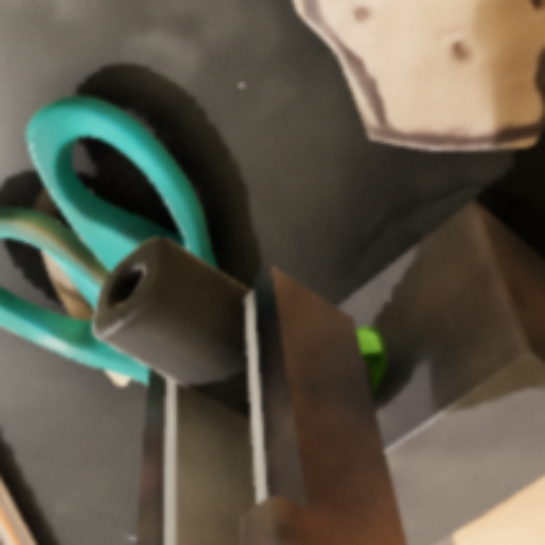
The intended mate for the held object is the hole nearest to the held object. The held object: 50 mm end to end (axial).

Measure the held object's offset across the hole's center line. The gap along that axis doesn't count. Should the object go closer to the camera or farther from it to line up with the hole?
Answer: Farther
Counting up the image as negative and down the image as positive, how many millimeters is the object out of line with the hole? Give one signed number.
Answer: +5.0 mm
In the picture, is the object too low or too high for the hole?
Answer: It's too low in the picture.
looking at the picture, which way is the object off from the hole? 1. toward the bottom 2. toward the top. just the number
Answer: 1
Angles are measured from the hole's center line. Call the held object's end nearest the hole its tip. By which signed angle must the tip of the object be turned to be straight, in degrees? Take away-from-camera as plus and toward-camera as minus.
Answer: -2°
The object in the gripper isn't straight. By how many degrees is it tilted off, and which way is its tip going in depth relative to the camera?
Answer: 2°, tip away from the camera
